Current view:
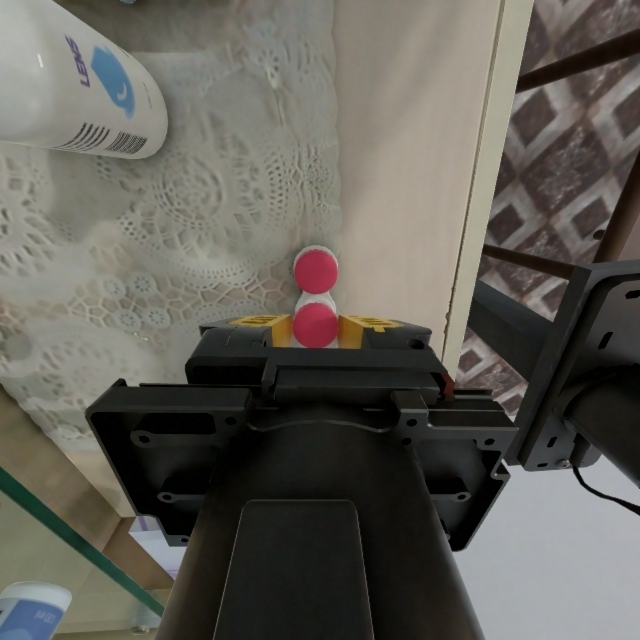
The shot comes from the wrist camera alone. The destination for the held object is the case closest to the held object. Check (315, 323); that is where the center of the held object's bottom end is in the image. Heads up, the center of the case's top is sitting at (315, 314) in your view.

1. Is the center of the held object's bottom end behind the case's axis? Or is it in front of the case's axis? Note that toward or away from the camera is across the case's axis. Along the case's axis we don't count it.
In front
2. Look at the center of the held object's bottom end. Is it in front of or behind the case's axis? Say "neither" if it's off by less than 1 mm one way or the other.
In front
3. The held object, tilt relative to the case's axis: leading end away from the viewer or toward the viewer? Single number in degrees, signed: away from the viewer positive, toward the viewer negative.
8
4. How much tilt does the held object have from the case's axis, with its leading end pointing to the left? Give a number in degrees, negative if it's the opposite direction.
1
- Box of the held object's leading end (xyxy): [292, 302, 337, 344]
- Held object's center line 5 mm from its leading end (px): (315, 326)
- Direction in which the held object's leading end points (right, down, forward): [-0.03, -0.35, 0.94]
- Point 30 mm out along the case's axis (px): (316, 337)
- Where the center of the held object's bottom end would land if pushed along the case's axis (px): (315, 308)
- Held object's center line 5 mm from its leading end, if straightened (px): (315, 327)
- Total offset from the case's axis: 5 mm
